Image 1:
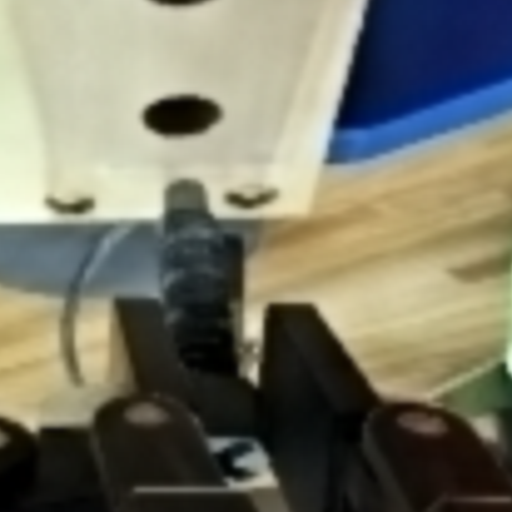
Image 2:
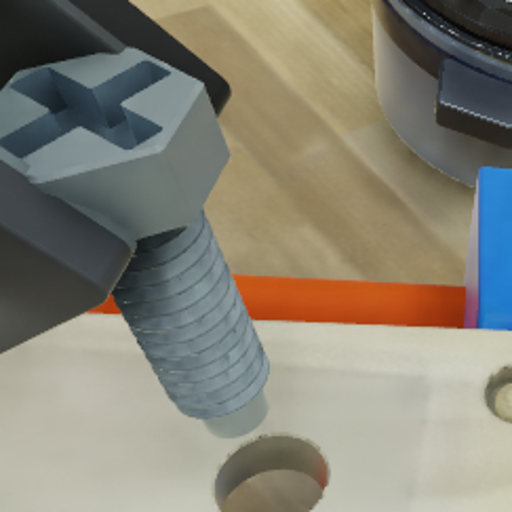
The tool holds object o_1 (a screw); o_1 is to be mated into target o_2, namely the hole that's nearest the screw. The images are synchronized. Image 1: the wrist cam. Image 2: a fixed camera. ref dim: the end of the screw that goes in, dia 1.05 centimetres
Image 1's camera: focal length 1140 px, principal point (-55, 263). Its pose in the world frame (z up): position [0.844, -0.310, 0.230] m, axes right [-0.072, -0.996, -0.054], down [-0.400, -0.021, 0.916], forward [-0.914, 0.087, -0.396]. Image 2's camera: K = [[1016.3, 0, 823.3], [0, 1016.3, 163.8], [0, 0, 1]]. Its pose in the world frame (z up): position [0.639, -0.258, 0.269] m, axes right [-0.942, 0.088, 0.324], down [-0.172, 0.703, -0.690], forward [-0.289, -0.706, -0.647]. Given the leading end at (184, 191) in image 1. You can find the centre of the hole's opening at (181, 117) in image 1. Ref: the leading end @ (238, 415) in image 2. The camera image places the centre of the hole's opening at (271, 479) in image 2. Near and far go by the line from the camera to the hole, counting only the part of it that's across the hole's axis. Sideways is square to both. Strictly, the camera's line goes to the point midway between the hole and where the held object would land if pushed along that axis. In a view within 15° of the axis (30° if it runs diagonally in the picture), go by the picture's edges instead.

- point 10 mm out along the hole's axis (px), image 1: (182, 166)
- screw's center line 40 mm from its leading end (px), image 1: (204, 395)
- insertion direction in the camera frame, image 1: [0.05, -0.92, 0.40]
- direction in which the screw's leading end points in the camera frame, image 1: [0.05, -0.81, 0.58]
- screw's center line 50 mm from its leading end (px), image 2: (91, 119)
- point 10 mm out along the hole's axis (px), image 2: (269, 442)
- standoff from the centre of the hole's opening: 16.8 mm
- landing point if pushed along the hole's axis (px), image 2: (244, 479)
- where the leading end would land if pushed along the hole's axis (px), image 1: (181, 107)
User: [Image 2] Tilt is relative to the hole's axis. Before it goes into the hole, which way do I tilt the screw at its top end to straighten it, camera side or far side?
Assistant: Camera side
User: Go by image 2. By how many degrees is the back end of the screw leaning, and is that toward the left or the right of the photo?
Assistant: 11°, toward the left.
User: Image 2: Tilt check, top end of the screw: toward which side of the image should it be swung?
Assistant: Right
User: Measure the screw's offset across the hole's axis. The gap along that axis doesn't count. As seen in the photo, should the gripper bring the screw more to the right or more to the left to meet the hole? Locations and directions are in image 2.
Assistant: It should bring it more to the right.
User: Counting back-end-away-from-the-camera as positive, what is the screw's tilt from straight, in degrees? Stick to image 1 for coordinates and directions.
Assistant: -12 degrees
